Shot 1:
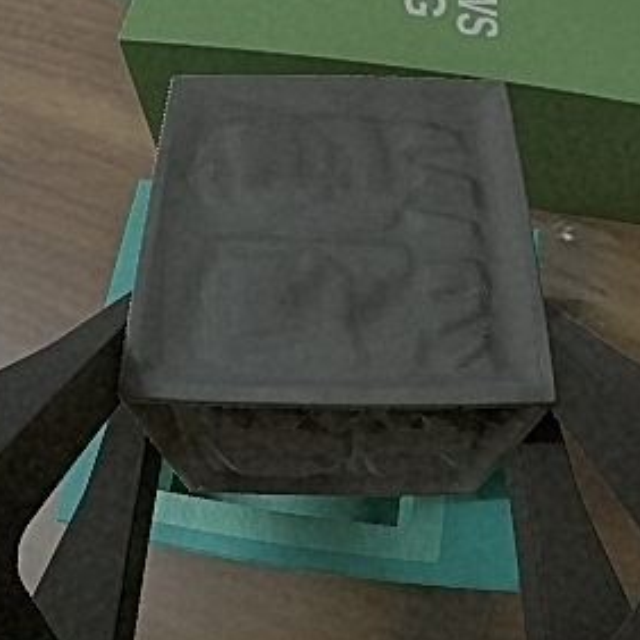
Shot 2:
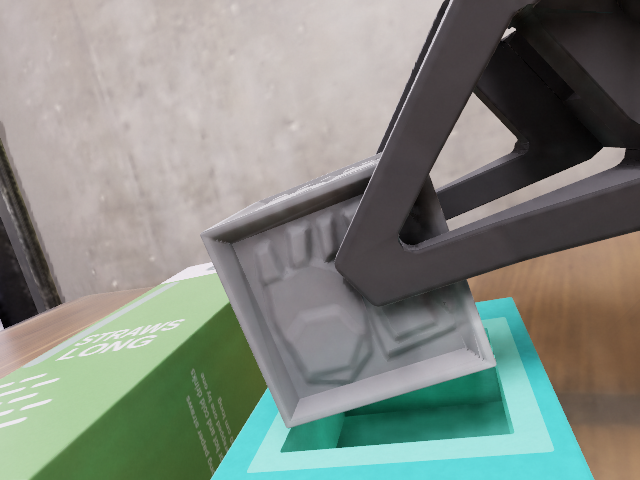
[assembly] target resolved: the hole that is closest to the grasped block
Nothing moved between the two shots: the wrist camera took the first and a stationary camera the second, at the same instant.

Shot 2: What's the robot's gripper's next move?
Swing the grasped block's rear end 7.1° right, pivoting on its leading end. Roll it 7.2° clockwise, as seen from its rear end. Shift the grasped block 1 mm right and 8 mm towards the camera. Then slide it straight in.
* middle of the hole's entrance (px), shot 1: (294, 381)
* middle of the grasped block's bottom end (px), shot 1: (332, 365)
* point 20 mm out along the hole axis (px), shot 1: (290, 355)
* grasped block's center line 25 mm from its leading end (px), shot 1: (335, 309)
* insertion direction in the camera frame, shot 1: [-0.01, 0.43, 0.90]
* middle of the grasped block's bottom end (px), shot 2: (384, 350)
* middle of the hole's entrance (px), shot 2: (397, 381)
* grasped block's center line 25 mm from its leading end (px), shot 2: (354, 274)
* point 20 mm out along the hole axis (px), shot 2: (381, 316)
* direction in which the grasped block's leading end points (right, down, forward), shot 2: [0.37, 0.92, 0.16]
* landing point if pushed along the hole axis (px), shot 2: (389, 369)
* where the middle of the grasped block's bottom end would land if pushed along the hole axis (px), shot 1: (332, 373)

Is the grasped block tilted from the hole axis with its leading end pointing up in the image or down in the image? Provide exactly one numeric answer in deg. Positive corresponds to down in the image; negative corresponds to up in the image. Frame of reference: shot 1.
7.1

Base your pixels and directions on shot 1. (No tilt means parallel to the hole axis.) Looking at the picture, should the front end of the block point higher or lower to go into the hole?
higher

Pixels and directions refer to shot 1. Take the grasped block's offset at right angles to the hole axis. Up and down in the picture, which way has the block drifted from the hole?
Up

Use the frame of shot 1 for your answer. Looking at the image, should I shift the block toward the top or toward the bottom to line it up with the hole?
Shift it toward the bottom of the image.
